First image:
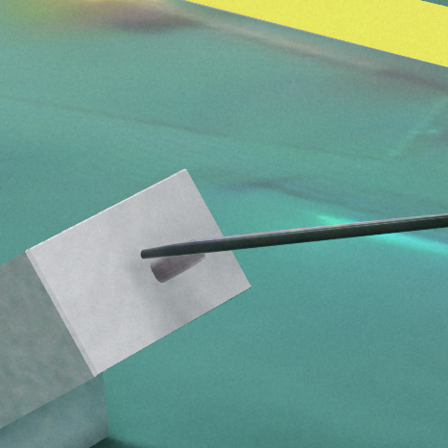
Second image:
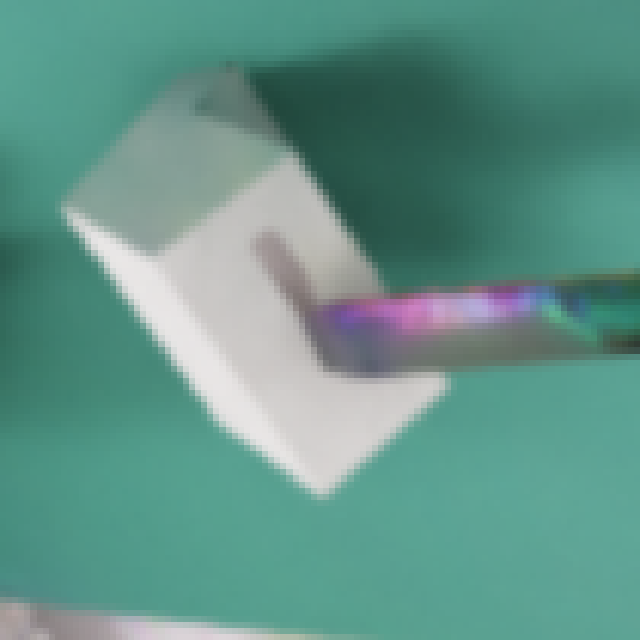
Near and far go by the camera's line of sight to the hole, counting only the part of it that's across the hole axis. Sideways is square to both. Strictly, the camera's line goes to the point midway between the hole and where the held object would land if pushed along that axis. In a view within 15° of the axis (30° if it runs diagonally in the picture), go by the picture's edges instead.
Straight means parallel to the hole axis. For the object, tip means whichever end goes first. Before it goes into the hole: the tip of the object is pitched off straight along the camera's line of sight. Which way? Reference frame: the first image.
Toward the lens
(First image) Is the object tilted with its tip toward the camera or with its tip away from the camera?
It's tilted 5° with its tip toward the camera.
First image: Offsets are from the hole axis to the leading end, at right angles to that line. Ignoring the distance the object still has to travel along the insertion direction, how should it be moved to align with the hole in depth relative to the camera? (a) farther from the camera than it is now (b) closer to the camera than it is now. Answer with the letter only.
a
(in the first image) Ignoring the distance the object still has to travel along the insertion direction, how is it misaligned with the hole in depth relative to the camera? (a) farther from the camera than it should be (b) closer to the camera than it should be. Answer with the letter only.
b
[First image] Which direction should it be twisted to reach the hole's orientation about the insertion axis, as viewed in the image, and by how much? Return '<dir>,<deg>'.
counterclockwise,12
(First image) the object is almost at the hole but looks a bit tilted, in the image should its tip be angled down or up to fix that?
its tip should be angled down.
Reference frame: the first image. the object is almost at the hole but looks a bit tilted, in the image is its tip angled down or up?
its tip is angled up.
